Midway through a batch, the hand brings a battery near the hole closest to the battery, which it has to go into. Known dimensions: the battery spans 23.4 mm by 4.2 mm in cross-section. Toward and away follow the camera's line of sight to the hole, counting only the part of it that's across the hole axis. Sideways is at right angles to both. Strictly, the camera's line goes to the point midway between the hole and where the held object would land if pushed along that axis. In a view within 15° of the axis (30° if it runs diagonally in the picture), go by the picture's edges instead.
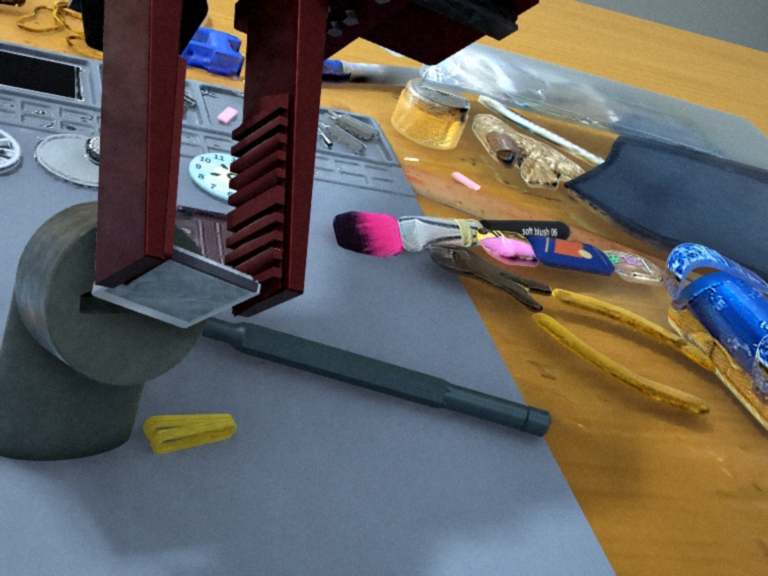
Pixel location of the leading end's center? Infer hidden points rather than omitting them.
(140, 305)
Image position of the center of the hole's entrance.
(133, 301)
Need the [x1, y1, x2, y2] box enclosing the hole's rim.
[79, 288, 183, 313]
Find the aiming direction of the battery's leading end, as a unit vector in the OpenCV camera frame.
[-0.63, 0.26, 0.74]
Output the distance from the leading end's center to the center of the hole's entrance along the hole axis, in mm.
8
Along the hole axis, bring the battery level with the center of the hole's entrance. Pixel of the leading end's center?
(127, 298)
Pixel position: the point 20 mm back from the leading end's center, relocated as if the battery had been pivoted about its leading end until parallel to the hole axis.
(178, 325)
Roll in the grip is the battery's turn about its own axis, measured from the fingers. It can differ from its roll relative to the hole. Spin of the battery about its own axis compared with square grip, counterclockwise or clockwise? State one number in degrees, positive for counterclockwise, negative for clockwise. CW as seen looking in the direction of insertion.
-8
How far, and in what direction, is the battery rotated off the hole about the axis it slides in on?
21 degrees clockwise
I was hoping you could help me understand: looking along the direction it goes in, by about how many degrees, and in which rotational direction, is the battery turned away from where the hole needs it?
21° clockwise
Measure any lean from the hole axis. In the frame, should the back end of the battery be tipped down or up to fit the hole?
down
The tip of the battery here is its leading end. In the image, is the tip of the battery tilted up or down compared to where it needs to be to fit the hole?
down
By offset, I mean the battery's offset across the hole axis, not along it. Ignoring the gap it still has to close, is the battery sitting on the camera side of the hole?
Yes
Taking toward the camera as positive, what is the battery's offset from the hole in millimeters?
2 mm
